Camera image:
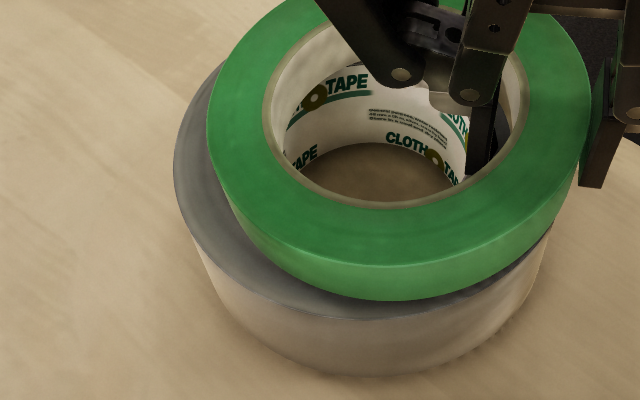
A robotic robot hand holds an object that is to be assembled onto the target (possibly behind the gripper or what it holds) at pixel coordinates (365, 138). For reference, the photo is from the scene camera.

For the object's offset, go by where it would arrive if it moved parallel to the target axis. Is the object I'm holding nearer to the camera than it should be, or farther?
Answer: It's nearer than it should be.
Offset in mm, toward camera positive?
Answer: 8.0 mm
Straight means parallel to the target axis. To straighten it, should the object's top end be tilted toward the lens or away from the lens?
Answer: Away from the lens, 4 degrees.
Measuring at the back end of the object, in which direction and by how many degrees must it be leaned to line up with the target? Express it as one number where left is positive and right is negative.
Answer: -3°
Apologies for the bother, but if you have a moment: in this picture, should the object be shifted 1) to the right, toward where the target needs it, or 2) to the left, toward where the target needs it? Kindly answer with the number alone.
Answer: 2
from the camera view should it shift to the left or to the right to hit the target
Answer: to the left
